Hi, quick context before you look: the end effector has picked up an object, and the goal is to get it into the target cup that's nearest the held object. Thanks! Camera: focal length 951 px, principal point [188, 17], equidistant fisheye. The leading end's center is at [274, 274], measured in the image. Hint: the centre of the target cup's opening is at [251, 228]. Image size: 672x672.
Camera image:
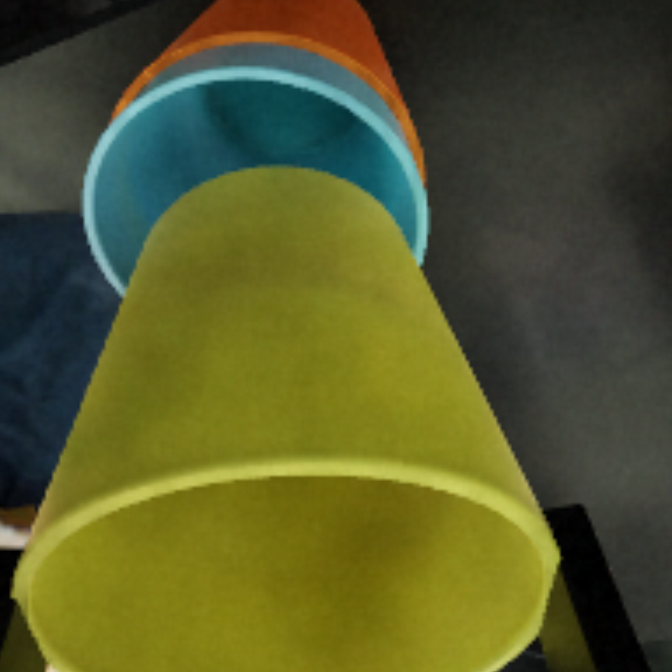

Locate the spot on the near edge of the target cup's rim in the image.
[278, 81]

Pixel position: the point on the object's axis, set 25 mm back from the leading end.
[277, 357]

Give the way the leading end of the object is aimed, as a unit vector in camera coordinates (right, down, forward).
[0.04, -0.40, 0.92]

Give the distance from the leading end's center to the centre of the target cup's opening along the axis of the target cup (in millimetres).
17.3

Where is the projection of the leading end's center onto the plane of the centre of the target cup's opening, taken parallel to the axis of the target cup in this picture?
[282, 228]

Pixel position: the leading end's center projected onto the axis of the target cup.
[241, 273]

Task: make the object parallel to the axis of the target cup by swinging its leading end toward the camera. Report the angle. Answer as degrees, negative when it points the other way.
-1

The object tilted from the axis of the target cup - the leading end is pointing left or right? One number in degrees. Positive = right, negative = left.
-8
